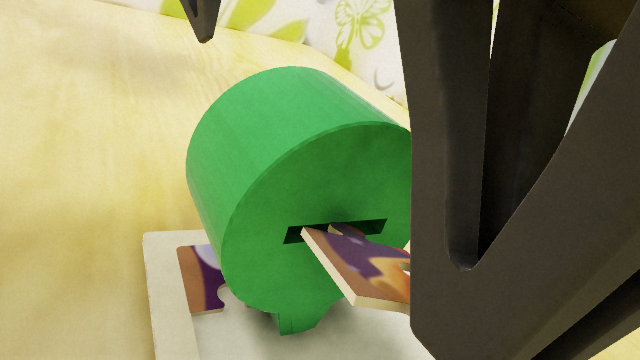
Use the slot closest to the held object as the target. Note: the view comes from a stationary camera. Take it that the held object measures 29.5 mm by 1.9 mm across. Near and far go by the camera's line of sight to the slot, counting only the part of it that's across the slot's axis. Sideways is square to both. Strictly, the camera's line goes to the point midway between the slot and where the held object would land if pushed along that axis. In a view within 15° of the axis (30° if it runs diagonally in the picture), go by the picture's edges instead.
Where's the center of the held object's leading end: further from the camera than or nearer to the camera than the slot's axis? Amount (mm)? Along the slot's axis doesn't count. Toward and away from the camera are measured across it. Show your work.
Leading end at (339, 226), slot at (339, 230)
Gap along the axis ≈ 1.5 mm
Pushed straight in, it lands at (336, 222)
Its miss has a component of 7.6 px nearer to the camera
Scale that way ≈ 2.26 px/mm
Offset = 7.6 / 2.26 = 3.4 mm
Answer: 3.4 mm nearer

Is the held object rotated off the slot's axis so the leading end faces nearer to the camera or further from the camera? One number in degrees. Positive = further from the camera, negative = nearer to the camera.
20

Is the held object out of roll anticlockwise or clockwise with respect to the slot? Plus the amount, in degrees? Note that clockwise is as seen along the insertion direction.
11° clockwise

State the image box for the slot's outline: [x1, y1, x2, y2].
[282, 218, 387, 244]

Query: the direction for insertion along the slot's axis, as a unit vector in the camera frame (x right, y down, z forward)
[-0.46, -0.54, 0.71]

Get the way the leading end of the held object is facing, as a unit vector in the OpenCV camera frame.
[-0.33, -0.27, 0.90]

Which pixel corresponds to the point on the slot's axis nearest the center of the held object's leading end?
(341, 233)
